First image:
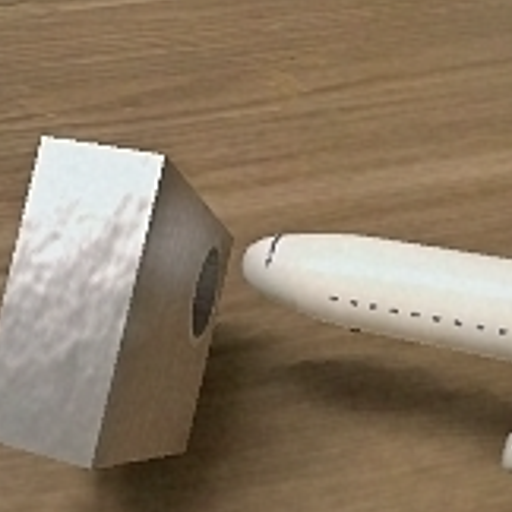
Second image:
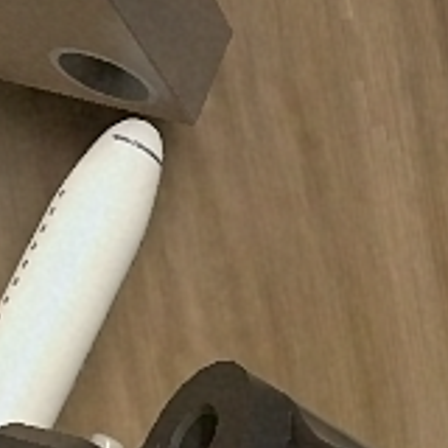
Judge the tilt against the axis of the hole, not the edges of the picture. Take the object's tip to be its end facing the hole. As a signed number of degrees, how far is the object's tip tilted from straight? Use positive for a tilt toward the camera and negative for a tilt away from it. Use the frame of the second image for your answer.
-5°
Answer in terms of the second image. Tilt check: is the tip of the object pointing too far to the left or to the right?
right
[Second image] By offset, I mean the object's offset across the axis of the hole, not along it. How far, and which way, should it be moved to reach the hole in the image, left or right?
9.2 mm left
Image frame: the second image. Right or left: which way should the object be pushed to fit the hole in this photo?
It should be pushed to the left.
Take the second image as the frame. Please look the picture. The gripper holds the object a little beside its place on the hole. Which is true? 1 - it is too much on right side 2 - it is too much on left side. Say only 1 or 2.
1
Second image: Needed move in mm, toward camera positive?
1.6 mm
